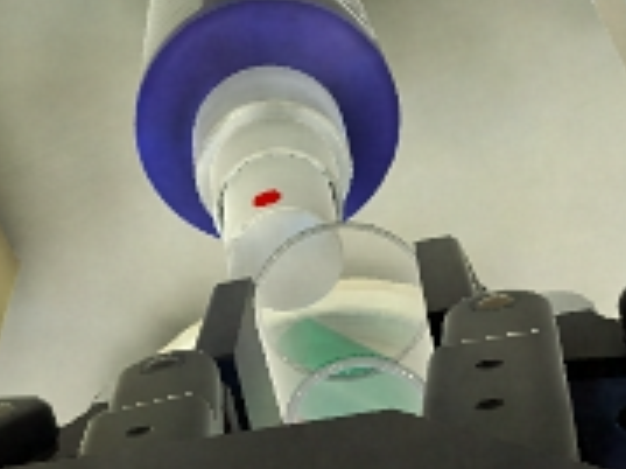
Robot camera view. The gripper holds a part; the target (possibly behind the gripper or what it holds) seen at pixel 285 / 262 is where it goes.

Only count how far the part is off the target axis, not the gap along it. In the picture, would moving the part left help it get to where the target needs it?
Yes
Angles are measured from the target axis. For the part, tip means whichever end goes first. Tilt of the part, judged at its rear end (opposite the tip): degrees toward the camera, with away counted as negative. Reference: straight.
1.8°
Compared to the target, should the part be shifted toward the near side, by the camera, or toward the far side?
Toward the near side, 4.1 mm.
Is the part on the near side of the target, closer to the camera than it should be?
No
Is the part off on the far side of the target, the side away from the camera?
Yes
